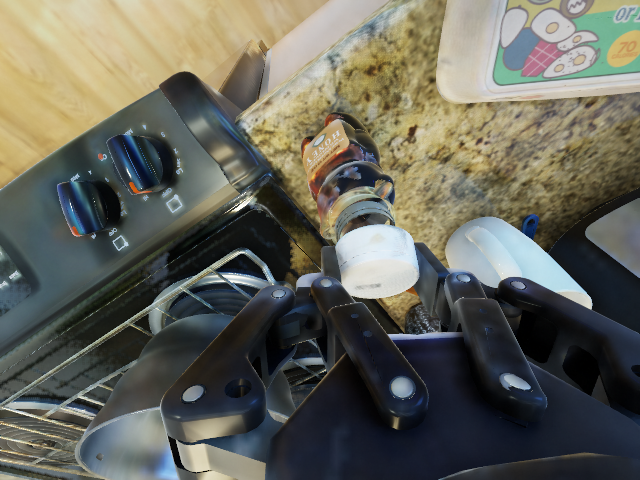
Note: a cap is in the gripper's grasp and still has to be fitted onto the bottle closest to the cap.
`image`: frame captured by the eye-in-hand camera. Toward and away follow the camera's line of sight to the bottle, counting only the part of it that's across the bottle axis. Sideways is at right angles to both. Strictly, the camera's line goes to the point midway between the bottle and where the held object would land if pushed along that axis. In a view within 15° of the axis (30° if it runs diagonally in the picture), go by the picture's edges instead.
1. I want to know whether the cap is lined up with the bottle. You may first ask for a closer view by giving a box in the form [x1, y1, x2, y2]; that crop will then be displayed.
[300, 170, 450, 320]
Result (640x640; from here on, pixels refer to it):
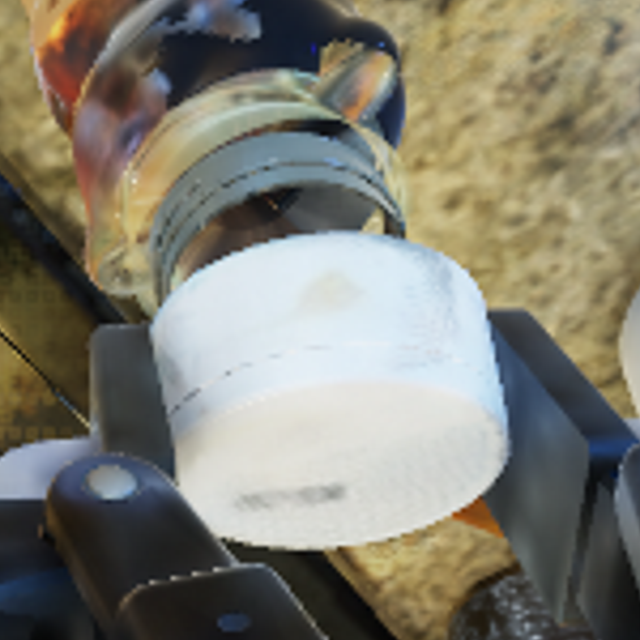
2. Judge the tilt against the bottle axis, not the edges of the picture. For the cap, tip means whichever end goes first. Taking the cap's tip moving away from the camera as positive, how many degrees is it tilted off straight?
-13°
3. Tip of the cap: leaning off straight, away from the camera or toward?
Toward
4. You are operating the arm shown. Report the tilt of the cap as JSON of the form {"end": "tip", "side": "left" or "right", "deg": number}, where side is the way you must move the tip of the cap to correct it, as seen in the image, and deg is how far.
{"end": "tip", "side": "left", "deg": 10}
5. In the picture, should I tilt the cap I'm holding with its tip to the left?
Yes
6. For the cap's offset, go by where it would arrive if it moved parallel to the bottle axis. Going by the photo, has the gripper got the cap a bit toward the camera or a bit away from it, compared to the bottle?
A bit toward the camera, 2.9 mm.
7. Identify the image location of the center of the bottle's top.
(287, 286)
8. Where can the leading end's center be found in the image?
(313, 337)
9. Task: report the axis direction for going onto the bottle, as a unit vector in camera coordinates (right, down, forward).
[-0.11, -0.61, 0.79]
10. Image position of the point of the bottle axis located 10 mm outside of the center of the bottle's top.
(305, 333)
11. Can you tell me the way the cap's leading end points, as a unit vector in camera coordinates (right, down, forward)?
[-0.03, -0.80, 0.60]
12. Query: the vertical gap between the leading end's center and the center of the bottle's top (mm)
14.4
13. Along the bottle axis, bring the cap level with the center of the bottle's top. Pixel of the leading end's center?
(286, 267)
